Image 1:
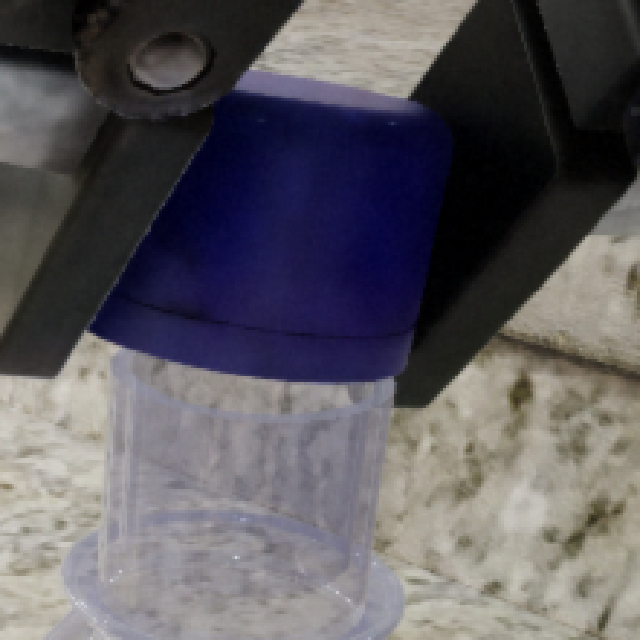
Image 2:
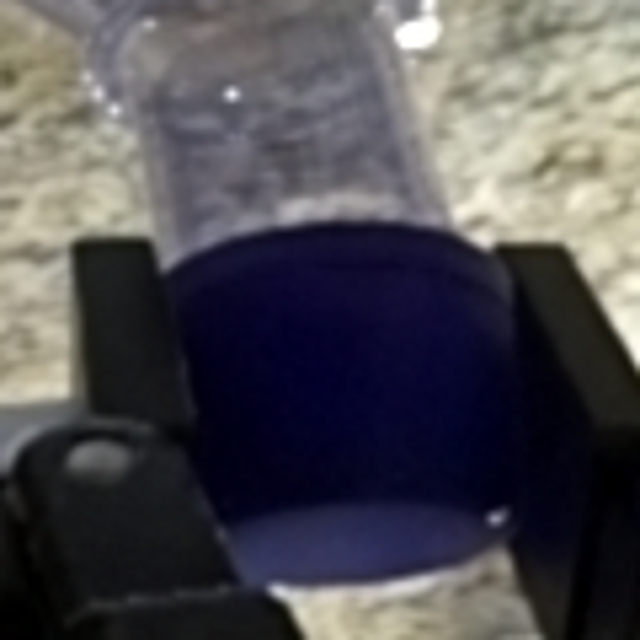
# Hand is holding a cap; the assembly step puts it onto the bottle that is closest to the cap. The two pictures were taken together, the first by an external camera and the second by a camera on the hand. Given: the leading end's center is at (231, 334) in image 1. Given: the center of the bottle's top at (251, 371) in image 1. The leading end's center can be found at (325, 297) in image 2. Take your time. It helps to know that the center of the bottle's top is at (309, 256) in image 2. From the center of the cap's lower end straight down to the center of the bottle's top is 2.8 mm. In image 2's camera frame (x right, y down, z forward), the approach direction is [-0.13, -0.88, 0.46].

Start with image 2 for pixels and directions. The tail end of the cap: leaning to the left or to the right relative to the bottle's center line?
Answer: left
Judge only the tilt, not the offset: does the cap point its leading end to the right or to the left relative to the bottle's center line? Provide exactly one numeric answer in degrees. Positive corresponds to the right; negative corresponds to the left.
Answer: 8
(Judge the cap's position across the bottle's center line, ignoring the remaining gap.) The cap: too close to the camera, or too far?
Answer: Too far
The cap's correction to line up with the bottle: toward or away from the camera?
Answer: Toward
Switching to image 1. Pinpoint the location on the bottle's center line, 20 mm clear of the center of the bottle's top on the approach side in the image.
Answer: (273, 147)
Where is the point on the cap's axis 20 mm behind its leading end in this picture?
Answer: (275, 108)
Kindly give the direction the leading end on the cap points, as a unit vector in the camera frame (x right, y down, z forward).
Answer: [-0.14, 0.93, 0.35]
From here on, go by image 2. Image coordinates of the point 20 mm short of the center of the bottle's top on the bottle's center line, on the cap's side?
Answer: (358, 479)
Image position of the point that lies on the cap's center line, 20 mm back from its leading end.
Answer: (341, 525)
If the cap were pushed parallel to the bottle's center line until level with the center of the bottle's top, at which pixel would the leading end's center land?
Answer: (318, 268)
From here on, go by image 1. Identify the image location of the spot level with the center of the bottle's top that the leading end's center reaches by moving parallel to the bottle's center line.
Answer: (228, 363)
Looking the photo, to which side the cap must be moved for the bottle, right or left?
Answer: Right
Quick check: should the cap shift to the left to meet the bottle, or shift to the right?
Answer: It should shift to the right.
